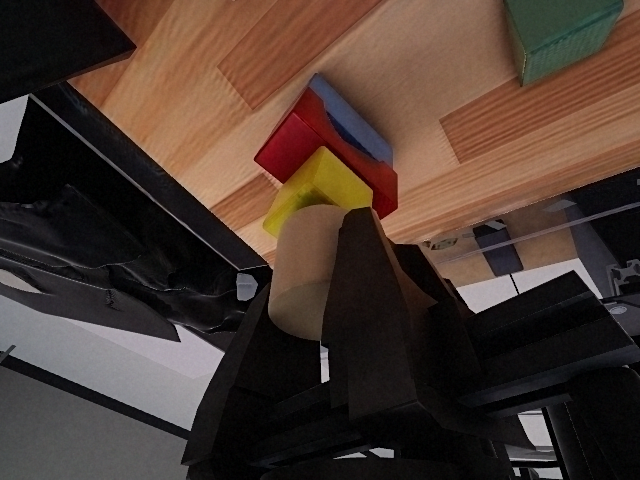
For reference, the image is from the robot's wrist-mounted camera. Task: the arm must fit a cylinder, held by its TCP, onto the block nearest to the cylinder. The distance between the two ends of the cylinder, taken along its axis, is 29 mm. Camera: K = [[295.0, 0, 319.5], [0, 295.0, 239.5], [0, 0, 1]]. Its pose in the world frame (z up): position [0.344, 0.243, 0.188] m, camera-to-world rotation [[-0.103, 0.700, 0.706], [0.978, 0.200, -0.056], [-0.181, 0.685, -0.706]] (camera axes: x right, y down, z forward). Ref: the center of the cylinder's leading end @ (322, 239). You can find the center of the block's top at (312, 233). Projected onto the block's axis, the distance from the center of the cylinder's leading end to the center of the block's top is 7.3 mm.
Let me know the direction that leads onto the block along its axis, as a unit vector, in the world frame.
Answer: [0.00, 0.00, -1.00]

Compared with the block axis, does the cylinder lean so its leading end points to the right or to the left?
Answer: left

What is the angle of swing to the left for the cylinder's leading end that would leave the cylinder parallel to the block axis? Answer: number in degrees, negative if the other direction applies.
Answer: -10

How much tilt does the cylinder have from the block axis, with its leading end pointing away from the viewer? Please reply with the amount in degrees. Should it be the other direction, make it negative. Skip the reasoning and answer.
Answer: 3

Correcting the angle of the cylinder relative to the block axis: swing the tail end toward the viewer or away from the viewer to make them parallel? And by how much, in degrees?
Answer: away, 3°

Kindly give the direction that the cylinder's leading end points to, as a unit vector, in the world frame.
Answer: [0.03, -0.19, -0.98]

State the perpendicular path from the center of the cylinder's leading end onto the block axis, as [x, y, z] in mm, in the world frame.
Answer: [5.3, -4.4, 0.0]

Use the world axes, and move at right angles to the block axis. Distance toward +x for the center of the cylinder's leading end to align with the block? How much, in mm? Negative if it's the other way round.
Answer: 5

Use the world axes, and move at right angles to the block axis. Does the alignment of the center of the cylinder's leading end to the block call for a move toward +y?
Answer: no

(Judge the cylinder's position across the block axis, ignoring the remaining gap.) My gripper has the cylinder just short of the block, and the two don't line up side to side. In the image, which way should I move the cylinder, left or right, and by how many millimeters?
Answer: Left, 4 mm

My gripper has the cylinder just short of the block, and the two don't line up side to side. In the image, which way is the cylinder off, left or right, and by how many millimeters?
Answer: Right, 4 mm

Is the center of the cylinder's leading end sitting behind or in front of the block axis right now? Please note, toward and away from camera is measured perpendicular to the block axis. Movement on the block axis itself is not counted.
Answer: in front

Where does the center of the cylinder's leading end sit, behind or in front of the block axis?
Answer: in front
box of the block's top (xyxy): [259, 185, 369, 270]
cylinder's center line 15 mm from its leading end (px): (323, 274)
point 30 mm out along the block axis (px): (292, 302)
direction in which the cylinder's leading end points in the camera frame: [-0.01, -0.69, 0.73]
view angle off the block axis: 44°
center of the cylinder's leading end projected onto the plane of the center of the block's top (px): (326, 224)
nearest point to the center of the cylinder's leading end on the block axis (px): (308, 247)
